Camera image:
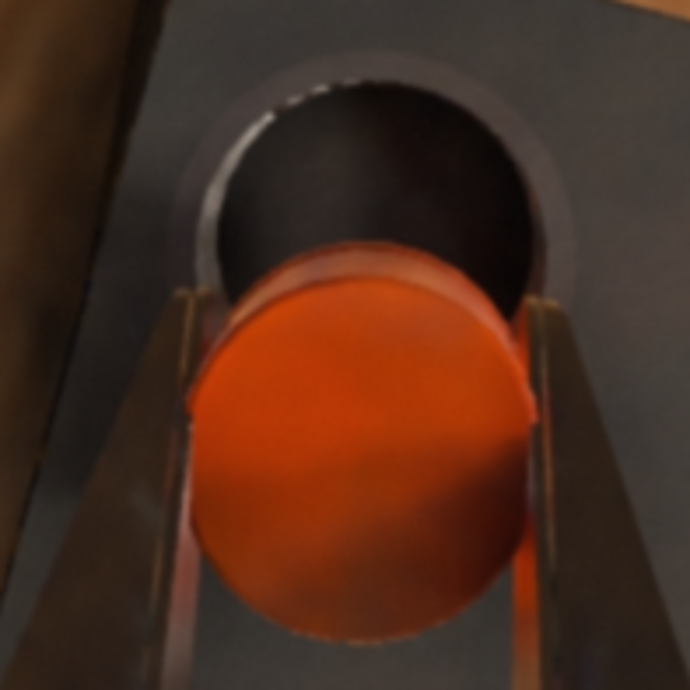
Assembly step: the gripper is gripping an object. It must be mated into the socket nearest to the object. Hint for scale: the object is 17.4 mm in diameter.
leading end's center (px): (364, 403)
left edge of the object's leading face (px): (202, 403)
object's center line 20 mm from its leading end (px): (361, 449)
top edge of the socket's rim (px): (371, 79)
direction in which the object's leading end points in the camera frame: [-0.03, 0.04, 1.00]
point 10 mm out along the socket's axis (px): (368, 269)

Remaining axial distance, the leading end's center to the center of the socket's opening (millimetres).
Unclear when looking along the axis: roughly 0 to 12 mm. A side view would settle it.
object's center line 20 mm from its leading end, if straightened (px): (356, 460)
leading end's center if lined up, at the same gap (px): (369, 262)
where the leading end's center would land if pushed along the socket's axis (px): (366, 390)

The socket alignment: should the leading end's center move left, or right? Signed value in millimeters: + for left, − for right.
-0.3

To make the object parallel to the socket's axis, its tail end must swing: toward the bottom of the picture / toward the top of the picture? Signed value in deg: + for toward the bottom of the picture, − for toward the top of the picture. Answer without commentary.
1

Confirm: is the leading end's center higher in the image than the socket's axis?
no

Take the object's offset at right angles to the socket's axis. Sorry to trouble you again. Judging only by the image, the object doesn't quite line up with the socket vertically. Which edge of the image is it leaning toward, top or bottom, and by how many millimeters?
Bottom, 7.6 mm

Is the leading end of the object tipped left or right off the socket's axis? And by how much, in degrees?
left, 1 degree
